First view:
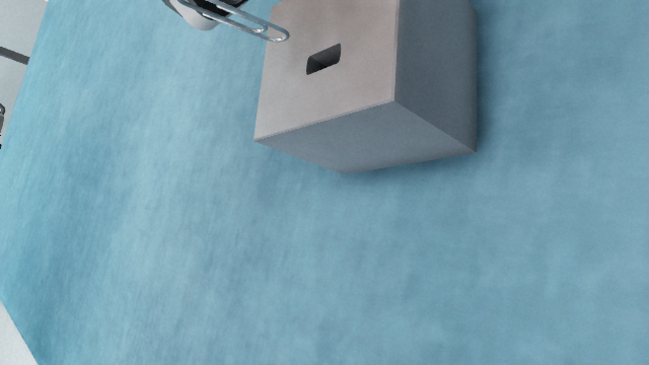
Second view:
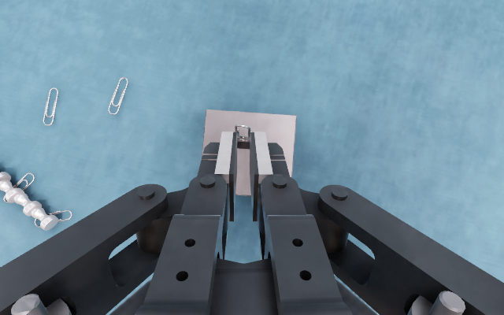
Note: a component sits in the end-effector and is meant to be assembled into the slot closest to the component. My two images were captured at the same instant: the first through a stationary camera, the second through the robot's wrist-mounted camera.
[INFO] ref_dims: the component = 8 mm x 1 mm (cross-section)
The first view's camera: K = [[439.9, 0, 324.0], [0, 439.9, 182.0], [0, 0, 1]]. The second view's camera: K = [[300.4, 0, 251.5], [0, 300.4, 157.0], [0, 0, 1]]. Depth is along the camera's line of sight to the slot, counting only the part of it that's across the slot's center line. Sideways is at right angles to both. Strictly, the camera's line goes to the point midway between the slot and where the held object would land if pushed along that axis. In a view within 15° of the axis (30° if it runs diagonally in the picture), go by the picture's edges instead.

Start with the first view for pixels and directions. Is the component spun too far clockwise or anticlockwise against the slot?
clockwise
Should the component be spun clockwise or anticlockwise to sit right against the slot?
anticlockwise
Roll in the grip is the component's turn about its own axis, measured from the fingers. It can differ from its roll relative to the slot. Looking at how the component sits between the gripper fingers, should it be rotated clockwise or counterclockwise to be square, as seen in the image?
Counterclockwise
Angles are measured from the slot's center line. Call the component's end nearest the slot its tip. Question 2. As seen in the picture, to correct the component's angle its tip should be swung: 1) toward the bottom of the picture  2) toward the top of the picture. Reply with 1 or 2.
1
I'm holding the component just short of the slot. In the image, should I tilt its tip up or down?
Down
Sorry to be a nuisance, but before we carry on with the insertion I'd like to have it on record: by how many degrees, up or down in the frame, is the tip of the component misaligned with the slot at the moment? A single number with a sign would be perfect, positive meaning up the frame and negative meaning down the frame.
+8°
